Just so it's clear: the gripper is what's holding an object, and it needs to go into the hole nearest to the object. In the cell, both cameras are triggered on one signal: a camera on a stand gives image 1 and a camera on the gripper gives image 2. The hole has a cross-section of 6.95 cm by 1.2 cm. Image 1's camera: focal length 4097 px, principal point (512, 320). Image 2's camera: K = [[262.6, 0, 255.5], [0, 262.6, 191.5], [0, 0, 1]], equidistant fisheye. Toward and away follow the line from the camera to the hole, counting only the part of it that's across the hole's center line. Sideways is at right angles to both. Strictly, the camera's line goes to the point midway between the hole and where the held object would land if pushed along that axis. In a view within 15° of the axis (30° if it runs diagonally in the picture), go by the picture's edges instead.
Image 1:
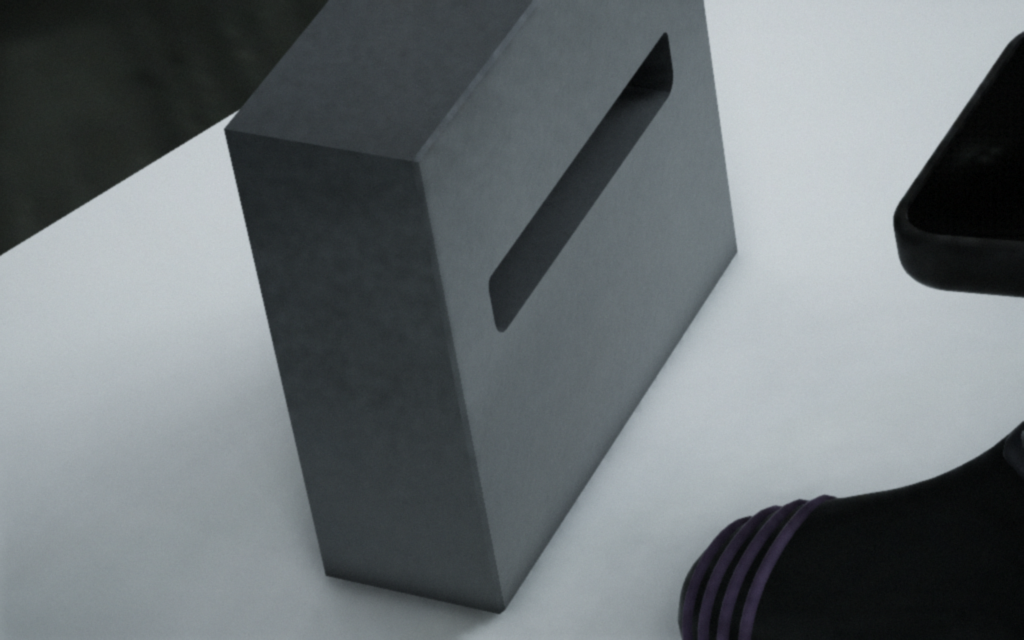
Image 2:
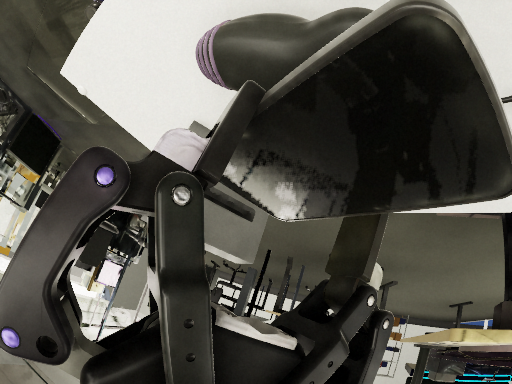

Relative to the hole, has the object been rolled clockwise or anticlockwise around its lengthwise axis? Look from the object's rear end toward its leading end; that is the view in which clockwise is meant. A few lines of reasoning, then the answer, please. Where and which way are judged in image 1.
Across its leading end, its midline runs from (951, 119) to (960, 172)
Matched to the hole, that would run from (950, 120) to (960, 170)
So it's rolled about 4° clockwise
So: Clockwise
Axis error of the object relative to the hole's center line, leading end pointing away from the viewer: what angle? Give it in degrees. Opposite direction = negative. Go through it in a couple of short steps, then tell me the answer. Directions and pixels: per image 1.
If it were straight, the object would be seen about 71° from end-on
It's seen about 68° from end-on
Its rear end leans 71 - 68 = 3° toward the viewer, so its leading end points away from the viewer
So: 3
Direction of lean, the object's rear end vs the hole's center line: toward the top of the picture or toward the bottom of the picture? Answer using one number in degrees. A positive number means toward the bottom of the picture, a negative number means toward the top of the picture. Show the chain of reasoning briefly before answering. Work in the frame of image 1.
Leading end at (955, 145)
10 mm back along its center line: (1016, 150)
If it were straight, that would be at (1016, 155)
The difference has a component of 5.3 px toward the top of the picture
At about 6.53 px/mm, that's 5.3 / 6.53 = 0.8 mm
Its rear end leans asin(0.8 / 10) = 5° that way, so its leading end points toward the bottom of the picture
So: -5
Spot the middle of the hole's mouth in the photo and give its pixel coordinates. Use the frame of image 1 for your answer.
(585, 180)
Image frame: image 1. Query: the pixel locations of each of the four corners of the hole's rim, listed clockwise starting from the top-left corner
(666, 28), (675, 87), (498, 341), (487, 281)
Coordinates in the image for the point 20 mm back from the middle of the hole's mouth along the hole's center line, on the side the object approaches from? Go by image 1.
(698, 199)
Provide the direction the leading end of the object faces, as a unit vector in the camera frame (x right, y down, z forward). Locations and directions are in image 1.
[-0.88, -0.08, 0.46]
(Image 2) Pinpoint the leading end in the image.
(242, 188)
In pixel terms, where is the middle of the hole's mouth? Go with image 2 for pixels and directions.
(220, 198)
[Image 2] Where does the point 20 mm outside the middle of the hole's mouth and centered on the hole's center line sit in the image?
(231, 193)
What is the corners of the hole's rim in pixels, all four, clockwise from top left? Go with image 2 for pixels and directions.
(187, 172), (256, 210), (252, 222), (180, 185)
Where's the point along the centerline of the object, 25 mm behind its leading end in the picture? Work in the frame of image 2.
(263, 181)
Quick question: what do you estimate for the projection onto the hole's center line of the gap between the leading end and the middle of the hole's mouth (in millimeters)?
60.9
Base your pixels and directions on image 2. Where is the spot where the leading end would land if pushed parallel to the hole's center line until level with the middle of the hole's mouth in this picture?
(205, 205)
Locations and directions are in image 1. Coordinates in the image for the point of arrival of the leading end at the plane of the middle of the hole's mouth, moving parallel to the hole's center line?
(599, 89)
